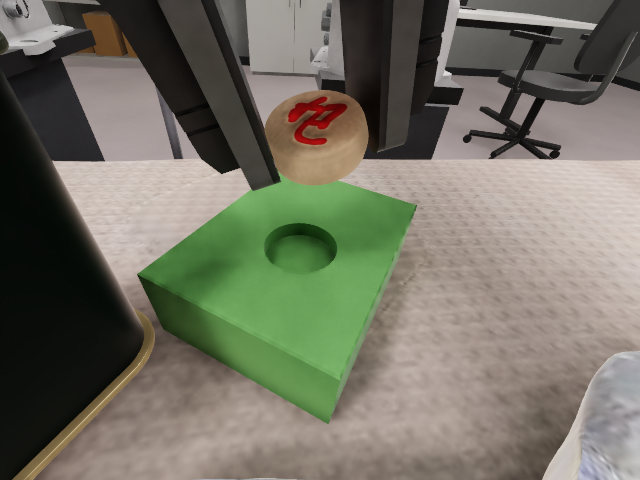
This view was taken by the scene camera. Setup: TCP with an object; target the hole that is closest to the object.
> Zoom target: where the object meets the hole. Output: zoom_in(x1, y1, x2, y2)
zoom_in(130, 20, 430, 320)
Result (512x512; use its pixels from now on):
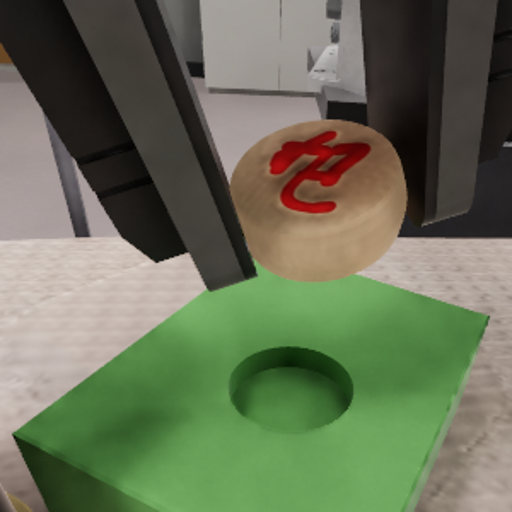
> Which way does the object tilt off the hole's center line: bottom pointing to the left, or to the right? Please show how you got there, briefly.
Bottom at [322, 226]
10 mm back along its center line: [312, 169]
If it were straight, that would be at [328, 157]
The difference has a component of 14.6 px to the left
At about 7.41 px/mm, that's 14.6 / 7.41 = 2.0 mm
Its top leans asin(2.0 / 10) = 12° that way, so its bottom points to the right
Answer: Right
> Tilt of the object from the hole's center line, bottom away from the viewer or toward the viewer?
Away
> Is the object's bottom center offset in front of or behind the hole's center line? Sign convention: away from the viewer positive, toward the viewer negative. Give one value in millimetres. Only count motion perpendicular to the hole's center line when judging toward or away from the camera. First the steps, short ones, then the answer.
Bottom at [322, 226], hole at [291, 385]
Gap along the axis ≈ 37.3 mm
Pushed straight in, it lands at [308, 403]
Its miss has a component of 17.6 px toward the viewer
Scale that way ≈ 3.41 px/mm
Offset = 17.6 / 3.41 = 5.2 mm
Answer: -5.2
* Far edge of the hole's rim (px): [294, 346]
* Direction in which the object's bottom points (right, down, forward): [0.13, 0.51, 0.85]
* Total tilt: 21°
